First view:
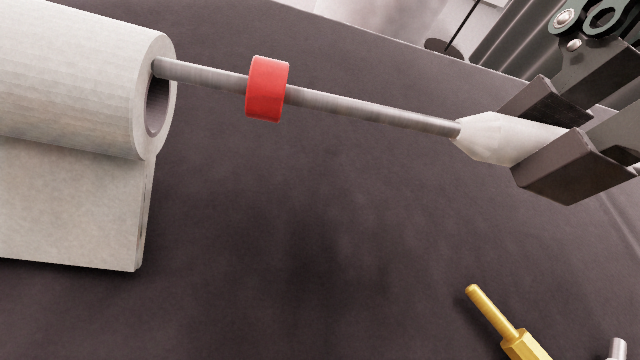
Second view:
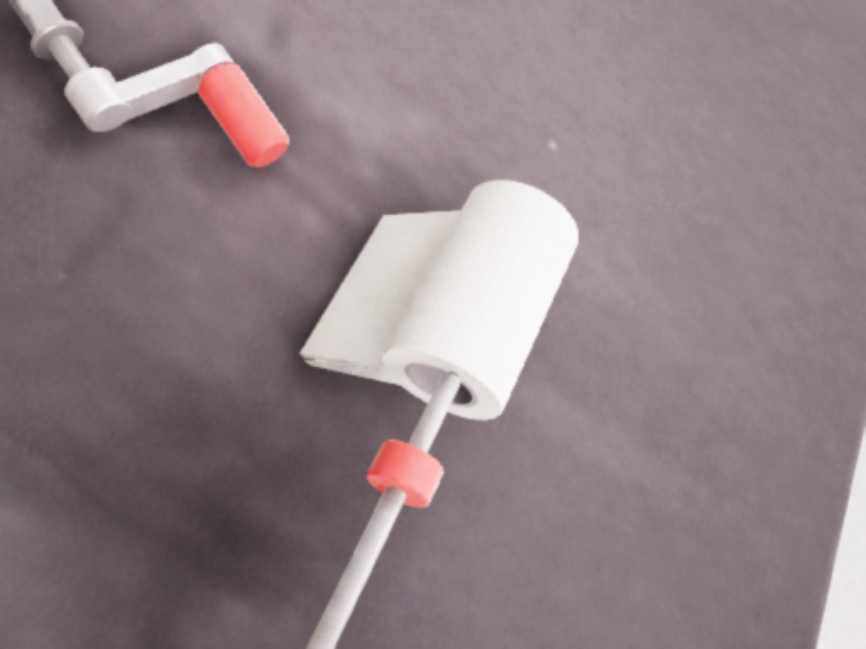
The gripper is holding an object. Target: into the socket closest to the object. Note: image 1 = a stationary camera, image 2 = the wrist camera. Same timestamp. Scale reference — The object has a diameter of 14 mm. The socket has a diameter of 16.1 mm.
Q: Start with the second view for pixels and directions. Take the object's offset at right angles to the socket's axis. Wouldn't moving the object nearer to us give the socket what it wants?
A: No

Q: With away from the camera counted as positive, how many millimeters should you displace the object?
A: 10.5 mm
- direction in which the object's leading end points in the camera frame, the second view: [0.41, -0.79, 0.46]
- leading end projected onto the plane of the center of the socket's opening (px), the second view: [454, 373]
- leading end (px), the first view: [153, 66]
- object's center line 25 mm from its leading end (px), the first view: [267, 90]
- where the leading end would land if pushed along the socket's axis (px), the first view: [151, 65]
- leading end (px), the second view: [453, 374]
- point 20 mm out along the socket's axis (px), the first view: [240, 118]
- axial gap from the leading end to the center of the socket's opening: 0.3 mm
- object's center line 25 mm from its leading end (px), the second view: [405, 474]

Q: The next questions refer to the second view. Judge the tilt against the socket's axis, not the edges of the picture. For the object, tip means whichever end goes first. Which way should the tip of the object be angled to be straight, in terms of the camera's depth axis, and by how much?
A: Toward the camera, 3°

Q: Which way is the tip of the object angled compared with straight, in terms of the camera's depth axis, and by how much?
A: Away from the camera, 3°
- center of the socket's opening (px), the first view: [158, 100]
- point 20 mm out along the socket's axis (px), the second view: [403, 460]
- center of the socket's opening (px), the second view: [440, 385]
